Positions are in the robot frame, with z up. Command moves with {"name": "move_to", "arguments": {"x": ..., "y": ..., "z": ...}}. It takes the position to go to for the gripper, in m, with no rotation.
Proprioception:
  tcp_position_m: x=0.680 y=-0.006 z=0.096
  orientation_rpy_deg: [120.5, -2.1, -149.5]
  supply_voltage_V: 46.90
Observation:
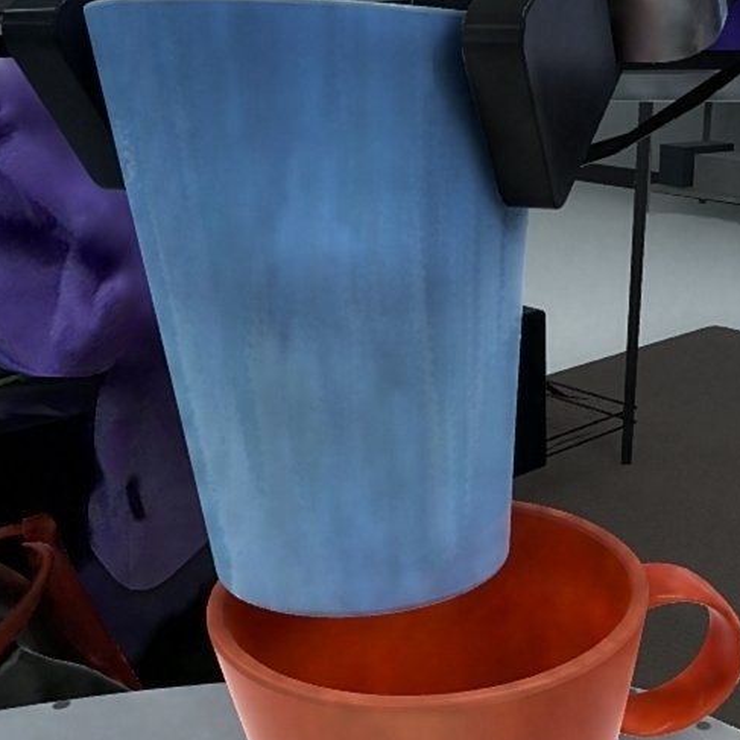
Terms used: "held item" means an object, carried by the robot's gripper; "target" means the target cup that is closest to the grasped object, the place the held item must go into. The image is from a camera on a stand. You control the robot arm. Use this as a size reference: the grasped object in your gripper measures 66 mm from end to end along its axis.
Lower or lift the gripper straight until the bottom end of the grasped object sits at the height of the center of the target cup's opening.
{"name": "move_to", "arguments": {"x": 0.680, "y": -0.006, "z": 0.093}}
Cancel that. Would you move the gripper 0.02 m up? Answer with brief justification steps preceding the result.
Now at x=0.680 y=-0.006 z=0.096
Move by x=0.000 y=0.000 z=0.020
x: 0.680 + 0.000 = 0.680
y: -0.006 + 0.000 = -0.006
z: 0.096 + 0.020 = 0.116
Final answer: {"name": "move_to", "arguments": {"x": 0.680, "y": -0.006, "z": 0.116}}
